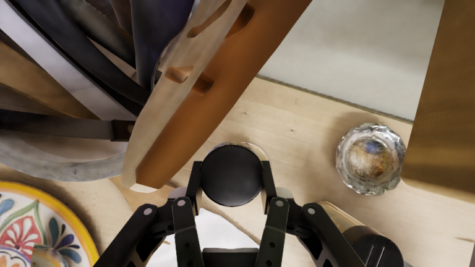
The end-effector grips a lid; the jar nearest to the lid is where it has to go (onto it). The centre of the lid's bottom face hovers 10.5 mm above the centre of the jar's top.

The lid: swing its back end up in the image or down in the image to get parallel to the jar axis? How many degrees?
up, 11°
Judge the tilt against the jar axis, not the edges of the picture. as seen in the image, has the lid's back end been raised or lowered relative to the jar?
it's been lowered.
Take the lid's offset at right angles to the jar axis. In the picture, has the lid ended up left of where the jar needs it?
Yes
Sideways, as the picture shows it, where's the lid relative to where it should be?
Too far left
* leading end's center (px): x=232, y=171
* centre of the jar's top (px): x=246, y=169
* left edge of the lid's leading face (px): x=201, y=171
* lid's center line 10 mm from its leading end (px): x=231, y=175
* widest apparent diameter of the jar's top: 53 px
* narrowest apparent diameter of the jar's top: 51 px
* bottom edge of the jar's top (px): x=246, y=195
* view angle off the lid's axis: 19°
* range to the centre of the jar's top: 18.7 cm
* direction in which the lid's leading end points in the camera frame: [-0.01, -0.15, 0.99]
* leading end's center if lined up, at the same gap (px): x=247, y=170
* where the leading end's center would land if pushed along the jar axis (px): x=232, y=169
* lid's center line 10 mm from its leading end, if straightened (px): x=232, y=173
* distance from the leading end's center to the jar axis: 12.3 mm
